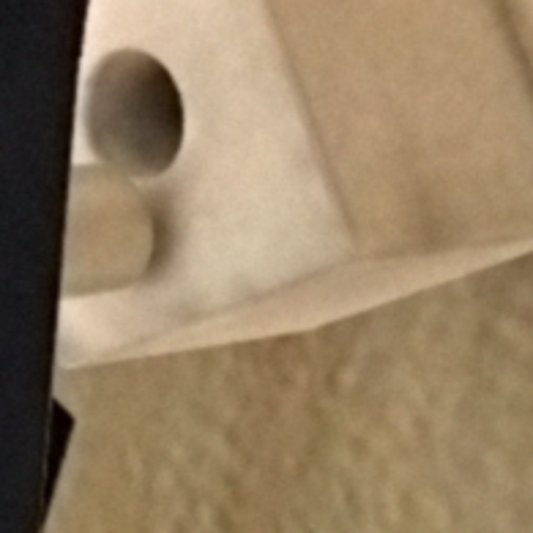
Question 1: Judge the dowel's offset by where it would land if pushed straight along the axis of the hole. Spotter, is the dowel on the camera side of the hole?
No
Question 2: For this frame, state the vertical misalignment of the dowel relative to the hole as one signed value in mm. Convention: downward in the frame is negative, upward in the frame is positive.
-8 mm
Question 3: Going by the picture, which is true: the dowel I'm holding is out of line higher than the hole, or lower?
lower
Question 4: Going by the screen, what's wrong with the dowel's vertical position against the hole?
It's low
